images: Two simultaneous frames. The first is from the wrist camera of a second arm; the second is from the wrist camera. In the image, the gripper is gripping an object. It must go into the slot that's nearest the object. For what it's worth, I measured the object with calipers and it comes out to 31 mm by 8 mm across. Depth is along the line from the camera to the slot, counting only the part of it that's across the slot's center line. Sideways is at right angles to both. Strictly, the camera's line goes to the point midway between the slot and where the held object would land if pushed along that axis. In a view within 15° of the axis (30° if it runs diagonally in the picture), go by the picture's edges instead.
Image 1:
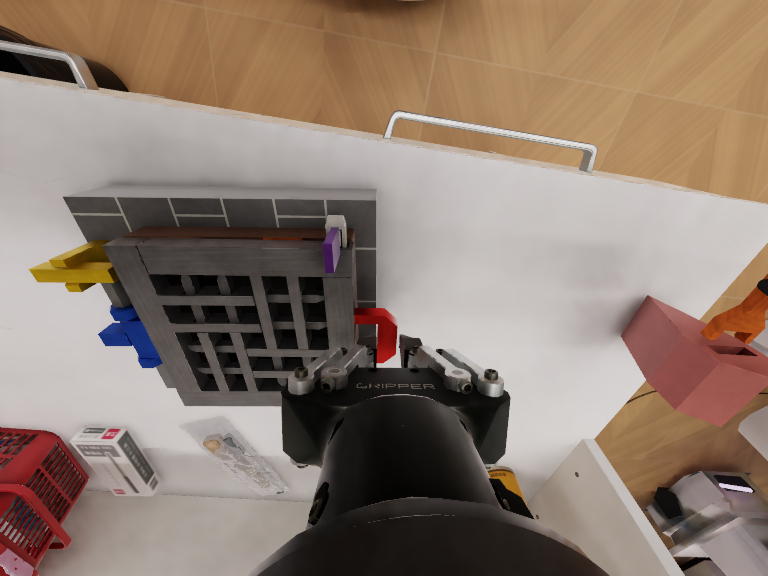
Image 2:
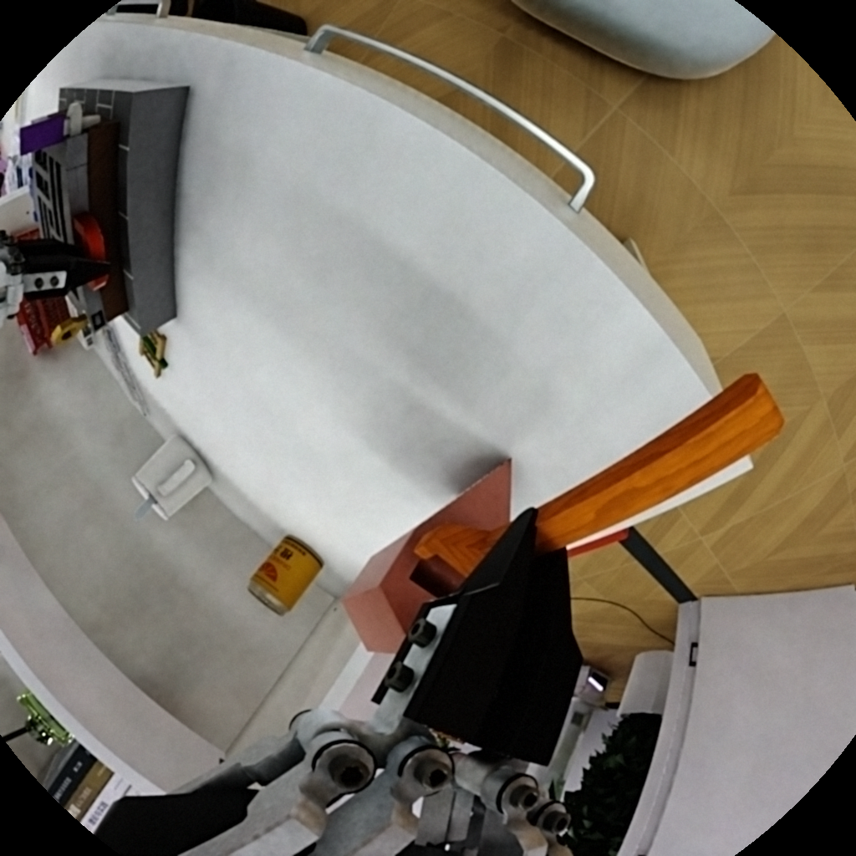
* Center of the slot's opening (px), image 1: (731, 350)
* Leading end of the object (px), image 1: (723, 338)
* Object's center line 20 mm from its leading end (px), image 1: (743, 317)
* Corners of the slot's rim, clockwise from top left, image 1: (705, 344), (744, 347), (758, 356), (718, 353)
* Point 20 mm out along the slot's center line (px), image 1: (750, 330)
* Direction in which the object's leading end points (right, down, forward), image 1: [-0.09, 0.85, 0.52]
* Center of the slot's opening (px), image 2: (449, 591)
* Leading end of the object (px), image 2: (450, 568)
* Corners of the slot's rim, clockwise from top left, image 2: (421, 557), (485, 602), (476, 623), (408, 578)
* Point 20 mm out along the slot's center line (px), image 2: (479, 582)
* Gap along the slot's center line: 8 mm
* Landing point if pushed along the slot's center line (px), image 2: (440, 572)
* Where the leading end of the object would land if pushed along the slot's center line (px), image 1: (717, 345)

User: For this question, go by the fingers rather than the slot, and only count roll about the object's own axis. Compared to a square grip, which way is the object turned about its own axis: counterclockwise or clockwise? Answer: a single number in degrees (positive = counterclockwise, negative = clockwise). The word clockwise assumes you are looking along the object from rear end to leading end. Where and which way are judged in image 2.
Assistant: -5

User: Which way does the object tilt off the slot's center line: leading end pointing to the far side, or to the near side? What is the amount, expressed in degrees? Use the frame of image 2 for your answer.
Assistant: Far side, 1 degree

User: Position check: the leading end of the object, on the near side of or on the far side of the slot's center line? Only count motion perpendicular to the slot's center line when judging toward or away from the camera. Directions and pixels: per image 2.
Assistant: Near side

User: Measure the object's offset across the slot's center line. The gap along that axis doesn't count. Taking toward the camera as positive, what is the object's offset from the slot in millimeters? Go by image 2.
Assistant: 1 mm

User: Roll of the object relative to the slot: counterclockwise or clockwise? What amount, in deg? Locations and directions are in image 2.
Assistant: Clockwise, 4 degrees

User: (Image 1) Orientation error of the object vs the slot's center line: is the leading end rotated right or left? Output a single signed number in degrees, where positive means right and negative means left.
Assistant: -1
